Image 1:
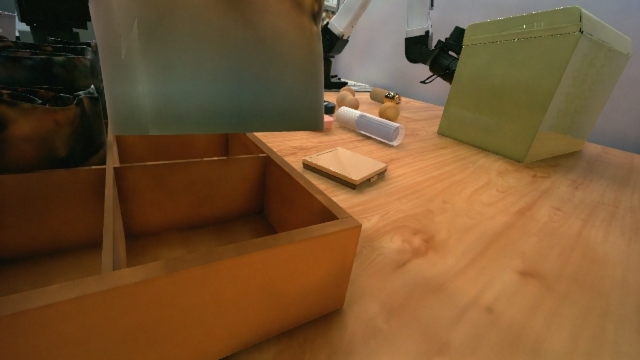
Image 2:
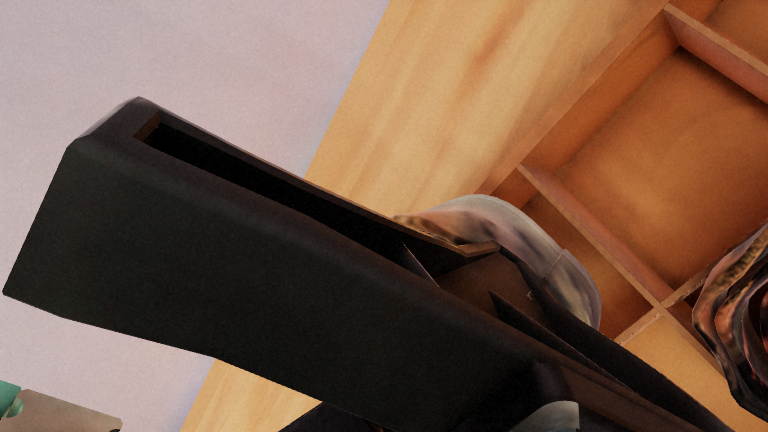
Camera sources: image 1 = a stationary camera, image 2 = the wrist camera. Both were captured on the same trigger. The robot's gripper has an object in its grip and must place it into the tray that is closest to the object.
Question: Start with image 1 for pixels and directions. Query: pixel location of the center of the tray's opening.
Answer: x=219, y=191

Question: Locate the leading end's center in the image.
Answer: x=220, y=133

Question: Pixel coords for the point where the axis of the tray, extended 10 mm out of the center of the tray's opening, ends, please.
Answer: x=219, y=171

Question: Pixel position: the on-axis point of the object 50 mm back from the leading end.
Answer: x=211, y=4

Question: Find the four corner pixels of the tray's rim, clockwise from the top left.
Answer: x=112, y=165, x=267, y=154, x=340, y=220, x=111, y=273

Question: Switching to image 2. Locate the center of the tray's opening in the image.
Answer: x=512, y=293

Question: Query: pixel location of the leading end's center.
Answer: x=483, y=297

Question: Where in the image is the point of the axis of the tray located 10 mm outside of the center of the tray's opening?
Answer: x=503, y=294

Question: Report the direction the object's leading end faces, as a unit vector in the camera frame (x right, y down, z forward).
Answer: [0.45, -0.16, 0.88]

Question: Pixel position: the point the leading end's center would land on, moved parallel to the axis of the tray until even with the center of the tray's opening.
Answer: x=511, y=293

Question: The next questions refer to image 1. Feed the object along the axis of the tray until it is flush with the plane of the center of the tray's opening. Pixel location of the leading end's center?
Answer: x=220, y=191

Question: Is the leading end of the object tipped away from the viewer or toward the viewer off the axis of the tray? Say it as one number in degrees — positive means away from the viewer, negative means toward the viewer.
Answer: -16

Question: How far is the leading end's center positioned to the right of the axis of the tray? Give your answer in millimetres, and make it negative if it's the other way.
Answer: 0.4

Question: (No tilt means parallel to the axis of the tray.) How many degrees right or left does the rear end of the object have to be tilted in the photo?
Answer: 3° right.
